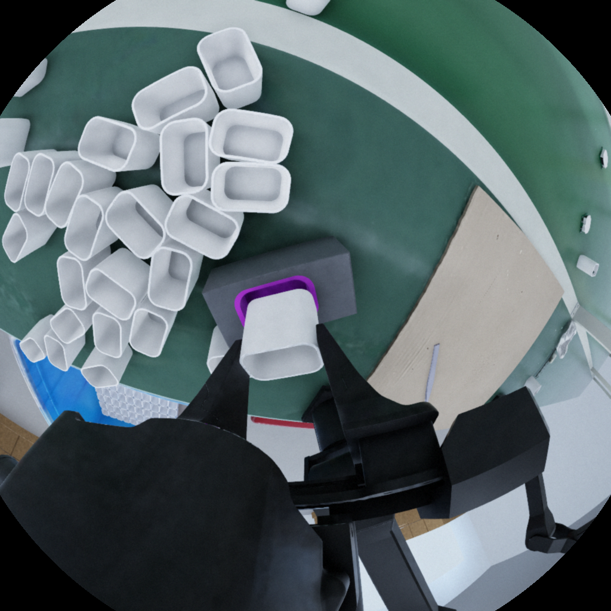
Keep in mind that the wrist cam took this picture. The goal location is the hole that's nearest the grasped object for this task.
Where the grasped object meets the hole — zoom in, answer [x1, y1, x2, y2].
[200, 240, 340, 380]
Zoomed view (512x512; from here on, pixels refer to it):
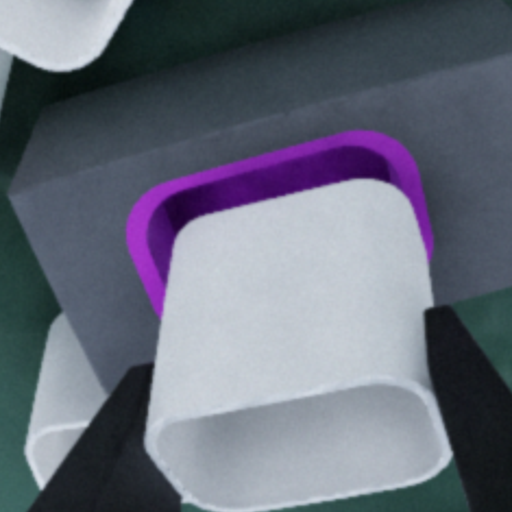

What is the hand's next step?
Tilt the grasped object's rear end 6.9° right and 10.1° towards the camera, pivoting on its leading end. Turn it 3.3° clockwise, as seen from its rear end. Move the grasped object 2.9 mm left. Then push it straight in.

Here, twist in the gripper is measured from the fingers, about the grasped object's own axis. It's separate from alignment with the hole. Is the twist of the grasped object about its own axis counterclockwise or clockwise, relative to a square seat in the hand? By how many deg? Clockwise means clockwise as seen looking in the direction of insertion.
1.0° counterclockwise

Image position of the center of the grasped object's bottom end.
(300, 253)

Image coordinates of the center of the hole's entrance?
(282, 243)

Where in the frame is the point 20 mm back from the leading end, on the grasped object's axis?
(299, 339)

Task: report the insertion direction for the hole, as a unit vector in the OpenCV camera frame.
[-0.17, -0.51, 0.84]

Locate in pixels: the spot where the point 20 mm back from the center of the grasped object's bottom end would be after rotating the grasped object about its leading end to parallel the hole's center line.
(312, 321)

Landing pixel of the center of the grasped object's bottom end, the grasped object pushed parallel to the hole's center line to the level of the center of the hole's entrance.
(297, 238)
